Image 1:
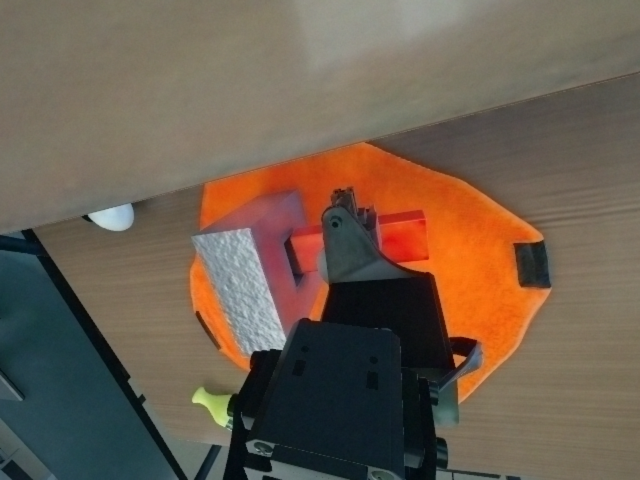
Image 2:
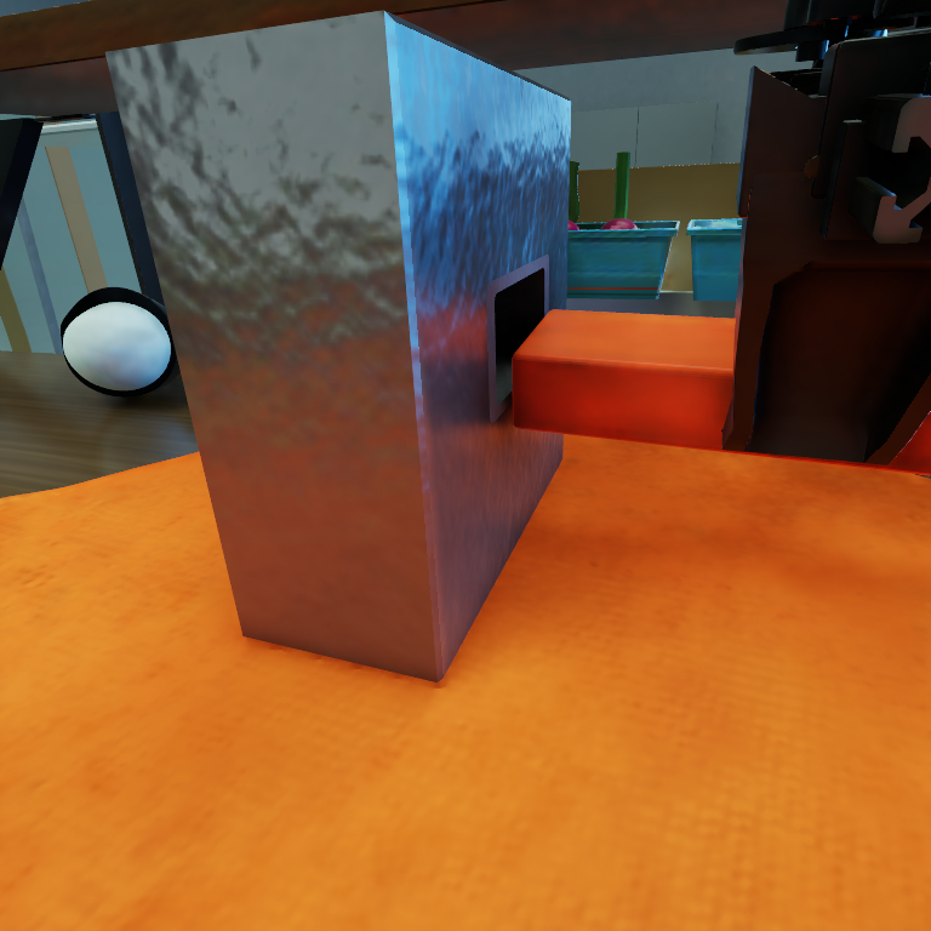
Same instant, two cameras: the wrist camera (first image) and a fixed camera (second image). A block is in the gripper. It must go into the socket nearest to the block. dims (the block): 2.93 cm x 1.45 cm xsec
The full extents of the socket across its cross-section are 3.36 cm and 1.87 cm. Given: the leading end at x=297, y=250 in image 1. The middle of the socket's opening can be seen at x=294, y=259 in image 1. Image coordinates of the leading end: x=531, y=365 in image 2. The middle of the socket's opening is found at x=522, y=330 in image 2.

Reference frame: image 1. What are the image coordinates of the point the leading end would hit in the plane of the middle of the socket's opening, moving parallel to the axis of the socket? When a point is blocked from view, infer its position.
x=296, y=250

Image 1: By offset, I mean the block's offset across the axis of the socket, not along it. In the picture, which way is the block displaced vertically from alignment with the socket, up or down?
Up

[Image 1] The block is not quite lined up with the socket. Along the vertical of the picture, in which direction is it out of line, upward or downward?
Upward

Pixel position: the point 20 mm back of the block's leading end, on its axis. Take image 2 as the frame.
x=635, y=373

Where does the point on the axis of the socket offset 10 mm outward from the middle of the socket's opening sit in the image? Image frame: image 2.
x=576, y=332

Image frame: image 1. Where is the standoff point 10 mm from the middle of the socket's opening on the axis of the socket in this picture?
x=308, y=258

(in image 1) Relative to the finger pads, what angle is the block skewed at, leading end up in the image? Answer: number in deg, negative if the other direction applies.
0

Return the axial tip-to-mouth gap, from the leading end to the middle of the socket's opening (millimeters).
0.7

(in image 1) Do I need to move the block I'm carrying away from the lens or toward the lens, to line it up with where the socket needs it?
I need to move it toward the lens.

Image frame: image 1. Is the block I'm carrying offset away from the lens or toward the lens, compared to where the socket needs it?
It's offset away from the lens.

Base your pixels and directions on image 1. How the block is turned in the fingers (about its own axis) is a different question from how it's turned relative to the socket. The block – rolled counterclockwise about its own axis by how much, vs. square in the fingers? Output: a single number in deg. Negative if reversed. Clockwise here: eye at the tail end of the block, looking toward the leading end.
0

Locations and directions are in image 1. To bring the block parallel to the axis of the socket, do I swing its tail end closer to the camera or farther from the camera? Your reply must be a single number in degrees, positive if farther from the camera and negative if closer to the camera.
-1

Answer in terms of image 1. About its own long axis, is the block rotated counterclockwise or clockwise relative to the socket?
Counterclockwise

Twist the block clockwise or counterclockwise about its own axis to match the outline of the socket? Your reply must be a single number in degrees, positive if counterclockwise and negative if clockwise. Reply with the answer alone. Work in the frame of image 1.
-5

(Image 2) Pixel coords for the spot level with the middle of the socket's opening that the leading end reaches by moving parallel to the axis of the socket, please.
x=527, y=364

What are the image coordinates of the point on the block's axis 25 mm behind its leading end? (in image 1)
x=331, y=246

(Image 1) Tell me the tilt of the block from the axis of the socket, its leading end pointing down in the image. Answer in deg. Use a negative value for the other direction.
1

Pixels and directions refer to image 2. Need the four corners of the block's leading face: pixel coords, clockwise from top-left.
x=549, y=307, x=547, y=372, x=510, y=430, x=509, y=354

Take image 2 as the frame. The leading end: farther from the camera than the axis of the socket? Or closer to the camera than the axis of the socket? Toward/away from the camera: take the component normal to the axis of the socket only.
Farther

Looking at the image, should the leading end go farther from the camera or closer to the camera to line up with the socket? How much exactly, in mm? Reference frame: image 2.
5.0 mm closer

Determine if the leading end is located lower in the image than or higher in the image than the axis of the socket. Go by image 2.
Lower

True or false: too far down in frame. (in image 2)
True
